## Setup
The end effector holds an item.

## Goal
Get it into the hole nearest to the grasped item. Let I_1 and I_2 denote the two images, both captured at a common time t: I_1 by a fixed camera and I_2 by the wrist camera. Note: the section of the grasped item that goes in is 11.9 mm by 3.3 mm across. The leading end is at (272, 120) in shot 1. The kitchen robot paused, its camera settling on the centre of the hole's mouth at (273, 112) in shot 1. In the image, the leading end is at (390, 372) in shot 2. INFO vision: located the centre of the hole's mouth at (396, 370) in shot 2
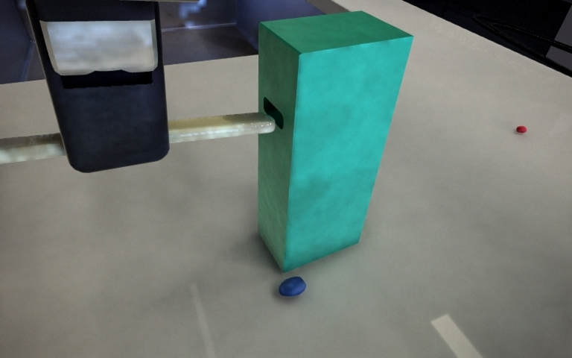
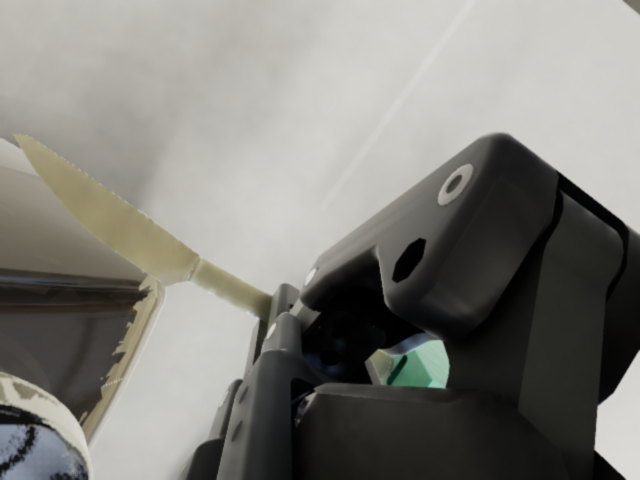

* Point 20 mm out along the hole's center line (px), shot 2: (352, 345)
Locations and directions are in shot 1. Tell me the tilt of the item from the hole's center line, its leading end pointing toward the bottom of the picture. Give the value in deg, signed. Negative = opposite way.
+6.4
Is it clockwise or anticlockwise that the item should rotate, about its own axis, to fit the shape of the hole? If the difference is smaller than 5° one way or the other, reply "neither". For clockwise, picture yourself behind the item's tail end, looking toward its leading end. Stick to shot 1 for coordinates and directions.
Clockwise
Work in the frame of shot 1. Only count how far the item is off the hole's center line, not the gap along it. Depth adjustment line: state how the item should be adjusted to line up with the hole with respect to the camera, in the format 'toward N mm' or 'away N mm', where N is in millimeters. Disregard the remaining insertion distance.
away 1.4 mm
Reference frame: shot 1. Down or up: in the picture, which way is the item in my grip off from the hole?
down
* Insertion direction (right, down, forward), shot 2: [0.86, 0.51, 0.09]
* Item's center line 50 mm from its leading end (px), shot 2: (278, 310)
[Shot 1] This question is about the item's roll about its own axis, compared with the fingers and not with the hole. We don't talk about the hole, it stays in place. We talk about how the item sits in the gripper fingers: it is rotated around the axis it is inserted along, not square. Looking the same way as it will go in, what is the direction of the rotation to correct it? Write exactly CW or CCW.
CW
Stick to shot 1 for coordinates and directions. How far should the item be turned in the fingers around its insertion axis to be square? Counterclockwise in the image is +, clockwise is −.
-13.0°
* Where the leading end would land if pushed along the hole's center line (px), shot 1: (276, 120)
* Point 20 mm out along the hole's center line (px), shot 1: (209, 126)
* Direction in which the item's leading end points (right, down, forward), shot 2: [0.83, 0.52, 0.20]
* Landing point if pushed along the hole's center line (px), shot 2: (392, 374)
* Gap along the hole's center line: 1.3 mm
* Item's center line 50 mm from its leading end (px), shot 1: (87, 139)
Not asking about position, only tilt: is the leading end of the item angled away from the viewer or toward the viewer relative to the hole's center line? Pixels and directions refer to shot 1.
Away
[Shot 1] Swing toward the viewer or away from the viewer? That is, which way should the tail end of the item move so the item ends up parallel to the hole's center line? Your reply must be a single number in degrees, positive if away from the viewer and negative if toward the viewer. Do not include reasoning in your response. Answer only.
+1.7
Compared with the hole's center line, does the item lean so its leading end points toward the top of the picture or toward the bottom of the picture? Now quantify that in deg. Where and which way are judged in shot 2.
Up, 0.1°
